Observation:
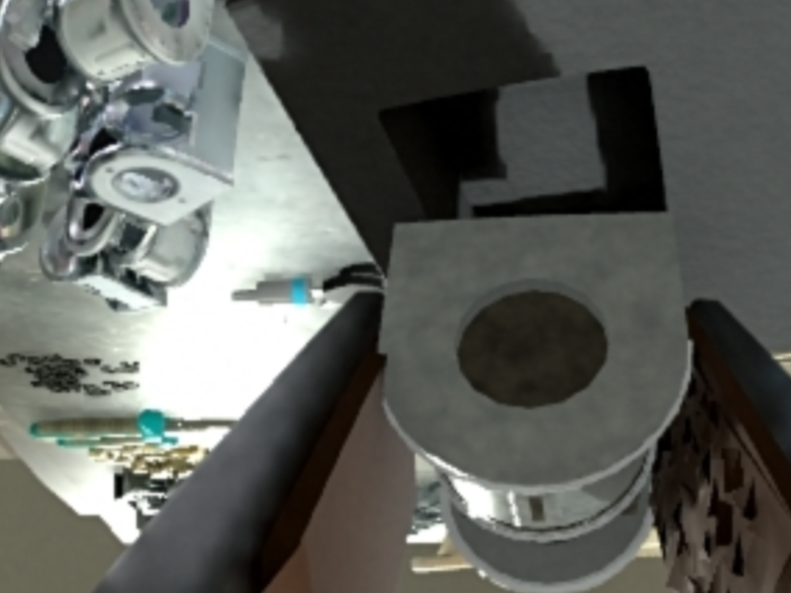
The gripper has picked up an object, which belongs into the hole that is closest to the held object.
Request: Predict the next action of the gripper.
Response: Turn the object 9 degrees counterclockwise, as seen from its rear end. Then slide it straight in.

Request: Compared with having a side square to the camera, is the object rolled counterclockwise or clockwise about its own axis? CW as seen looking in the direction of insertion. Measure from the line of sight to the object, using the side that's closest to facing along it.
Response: counterclockwise

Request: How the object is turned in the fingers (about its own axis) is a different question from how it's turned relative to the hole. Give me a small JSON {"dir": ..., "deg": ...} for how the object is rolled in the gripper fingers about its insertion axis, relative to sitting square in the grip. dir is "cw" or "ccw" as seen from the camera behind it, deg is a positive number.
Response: {"dir": "ccw", "deg": 5}

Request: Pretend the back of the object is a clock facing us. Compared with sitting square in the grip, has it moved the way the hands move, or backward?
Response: It has moved backward, 5°.
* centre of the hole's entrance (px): (543, 202)
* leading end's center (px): (542, 319)
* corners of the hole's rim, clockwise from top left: (375, 111), (647, 64), (676, 281), (468, 304)
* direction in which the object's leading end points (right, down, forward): [0.02, -0.89, 0.45]
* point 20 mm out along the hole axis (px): (540, 321)
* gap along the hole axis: 19.5 mm
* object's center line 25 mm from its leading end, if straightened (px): (537, 515)
